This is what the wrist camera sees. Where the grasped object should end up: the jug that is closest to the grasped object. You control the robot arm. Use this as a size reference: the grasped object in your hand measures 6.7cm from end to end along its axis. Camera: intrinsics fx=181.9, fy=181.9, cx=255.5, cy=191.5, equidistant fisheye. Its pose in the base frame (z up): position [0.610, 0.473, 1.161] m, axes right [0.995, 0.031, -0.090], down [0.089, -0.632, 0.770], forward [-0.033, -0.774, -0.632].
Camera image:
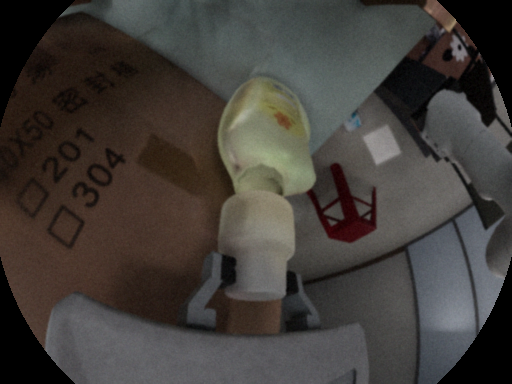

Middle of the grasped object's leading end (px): (257, 213)
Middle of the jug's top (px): (259, 192)
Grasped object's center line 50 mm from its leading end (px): (255, 272)
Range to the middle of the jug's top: 18.6 cm
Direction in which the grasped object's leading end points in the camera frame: [0.02, -0.73, 0.68]
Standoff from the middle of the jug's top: 38 mm
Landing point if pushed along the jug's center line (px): (260, 179)
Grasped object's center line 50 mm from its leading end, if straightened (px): (250, 273)
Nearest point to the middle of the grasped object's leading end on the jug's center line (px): (256, 224)

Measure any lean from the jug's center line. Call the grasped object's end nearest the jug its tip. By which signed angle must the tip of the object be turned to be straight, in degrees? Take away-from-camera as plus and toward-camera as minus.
-4°

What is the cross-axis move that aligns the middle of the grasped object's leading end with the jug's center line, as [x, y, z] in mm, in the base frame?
[-0.2, -18.8, 0.0]

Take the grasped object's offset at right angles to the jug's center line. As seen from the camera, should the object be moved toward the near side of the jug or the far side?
far

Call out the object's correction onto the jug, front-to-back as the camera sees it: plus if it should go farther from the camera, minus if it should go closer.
+19 mm

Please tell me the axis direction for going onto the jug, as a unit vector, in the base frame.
[0.00, 0.00, -1.00]

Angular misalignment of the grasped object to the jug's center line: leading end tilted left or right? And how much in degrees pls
Left, 4°

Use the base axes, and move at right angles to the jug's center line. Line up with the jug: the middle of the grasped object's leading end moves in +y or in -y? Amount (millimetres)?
-y, 19 mm

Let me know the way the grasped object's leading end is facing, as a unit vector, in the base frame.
[-0.07, -0.07, -1.00]
